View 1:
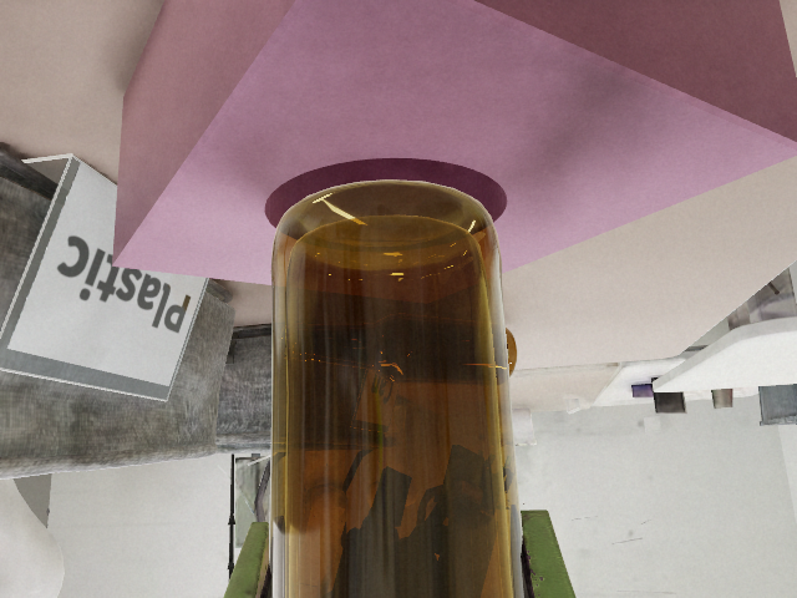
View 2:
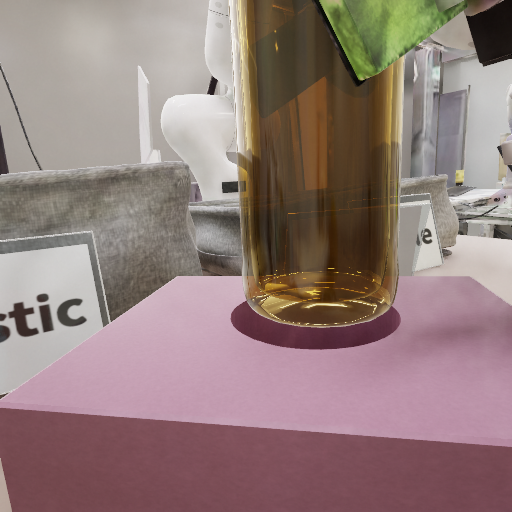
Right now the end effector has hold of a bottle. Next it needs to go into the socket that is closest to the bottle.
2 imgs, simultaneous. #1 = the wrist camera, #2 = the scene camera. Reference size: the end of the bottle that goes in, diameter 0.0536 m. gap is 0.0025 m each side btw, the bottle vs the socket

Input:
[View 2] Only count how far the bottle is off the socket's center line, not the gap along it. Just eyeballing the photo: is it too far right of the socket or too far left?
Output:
It's too far right.

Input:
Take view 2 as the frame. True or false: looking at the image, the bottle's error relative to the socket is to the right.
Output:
True

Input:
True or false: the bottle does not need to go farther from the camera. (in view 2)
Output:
True
